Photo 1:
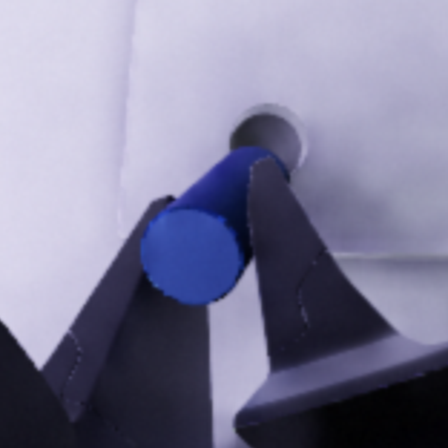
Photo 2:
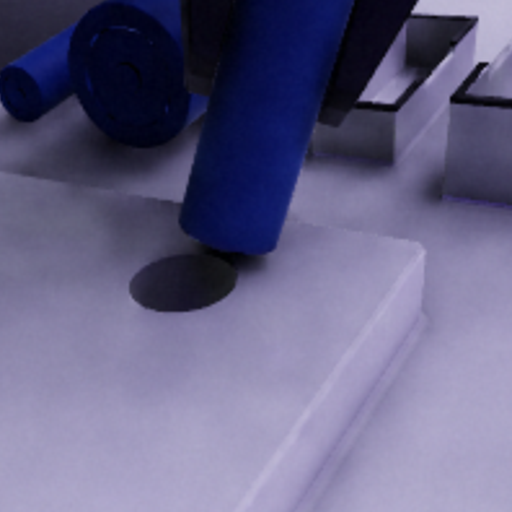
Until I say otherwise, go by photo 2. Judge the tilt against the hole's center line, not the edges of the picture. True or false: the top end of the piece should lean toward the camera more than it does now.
True

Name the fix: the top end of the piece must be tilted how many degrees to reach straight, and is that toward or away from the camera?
9 degrees toward the camera

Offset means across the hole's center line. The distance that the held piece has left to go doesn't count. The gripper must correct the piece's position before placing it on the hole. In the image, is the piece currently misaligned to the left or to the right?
To the right

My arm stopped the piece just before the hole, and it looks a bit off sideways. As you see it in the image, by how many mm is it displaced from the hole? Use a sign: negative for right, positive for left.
-8 mm

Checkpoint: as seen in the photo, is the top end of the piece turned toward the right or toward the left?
right

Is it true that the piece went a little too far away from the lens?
Yes

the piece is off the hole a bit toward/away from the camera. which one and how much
away, 6 mm

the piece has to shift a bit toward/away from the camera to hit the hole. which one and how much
toward, 6 mm
